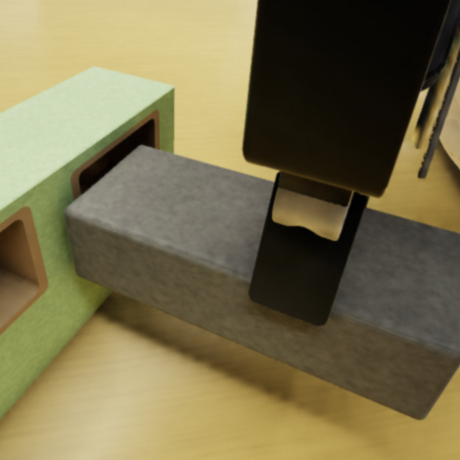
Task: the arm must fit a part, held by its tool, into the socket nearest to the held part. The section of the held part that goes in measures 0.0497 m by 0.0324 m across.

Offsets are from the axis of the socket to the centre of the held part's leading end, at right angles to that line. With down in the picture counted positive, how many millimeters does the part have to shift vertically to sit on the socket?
-12.5 mm

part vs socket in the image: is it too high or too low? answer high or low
low

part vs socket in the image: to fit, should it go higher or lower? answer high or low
high

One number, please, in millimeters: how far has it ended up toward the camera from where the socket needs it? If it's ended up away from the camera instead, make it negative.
+7.5 mm

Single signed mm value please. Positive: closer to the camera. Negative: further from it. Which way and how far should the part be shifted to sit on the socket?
-7.5
